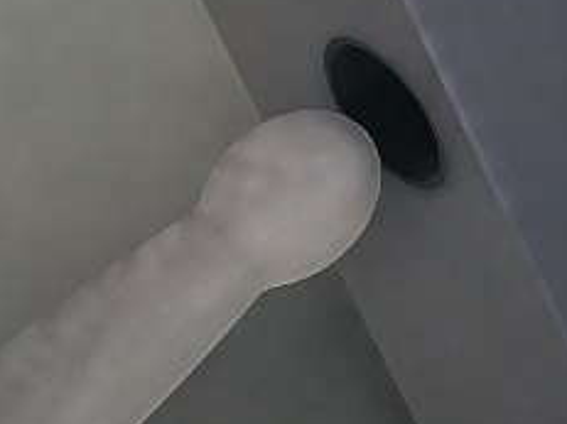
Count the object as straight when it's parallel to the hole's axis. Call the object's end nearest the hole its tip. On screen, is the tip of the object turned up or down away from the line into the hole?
up

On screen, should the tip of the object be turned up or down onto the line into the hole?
down

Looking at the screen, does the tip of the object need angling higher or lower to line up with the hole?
Lower

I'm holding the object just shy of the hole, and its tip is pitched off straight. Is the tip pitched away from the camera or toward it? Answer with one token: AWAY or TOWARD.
TOWARD

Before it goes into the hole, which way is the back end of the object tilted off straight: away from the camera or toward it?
The back end is tilted 9° away from the camera.
